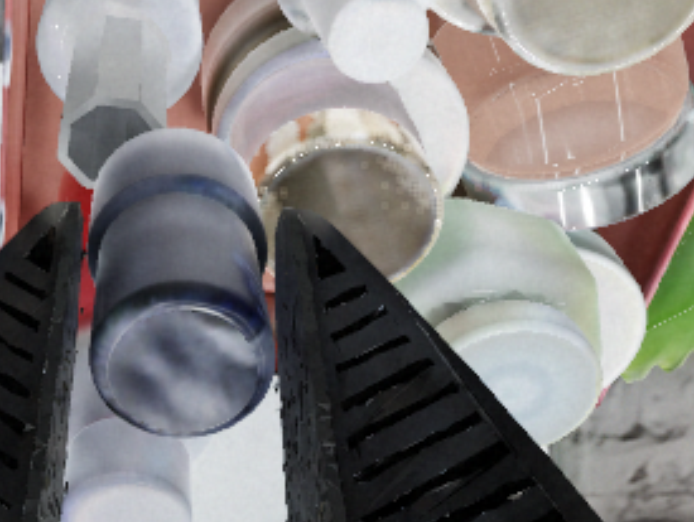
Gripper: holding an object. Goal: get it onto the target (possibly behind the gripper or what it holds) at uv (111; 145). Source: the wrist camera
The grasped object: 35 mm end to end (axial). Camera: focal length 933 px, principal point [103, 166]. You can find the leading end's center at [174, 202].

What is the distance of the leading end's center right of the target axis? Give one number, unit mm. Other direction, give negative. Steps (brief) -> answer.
Leading end at [174, 202], target at [111, 145]
Gap along the axis ≈ 15.3 mm
Pushed straight on, it lands at [172, 145]
Its miss has a component of 60.8 px right
Scale that way ≈ 7.0 px/mm
Offset = 60.8 / 7.0 = 8.7 mm
=> 8.7

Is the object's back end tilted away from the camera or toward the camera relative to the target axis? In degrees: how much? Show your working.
If it were straight, the object would be seen about 32° from end-on
It's seen about 27° from end-on
Its back end leans 32 - 27 = 5° toward the camera, so its leading end points away from the camera
=> Toward, 5°
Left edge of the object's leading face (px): [92, 201]
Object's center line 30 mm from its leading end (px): [181, 340]
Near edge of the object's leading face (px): [177, 127]
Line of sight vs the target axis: 29°
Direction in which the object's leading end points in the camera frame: [0.05, -0.42, 0.91]
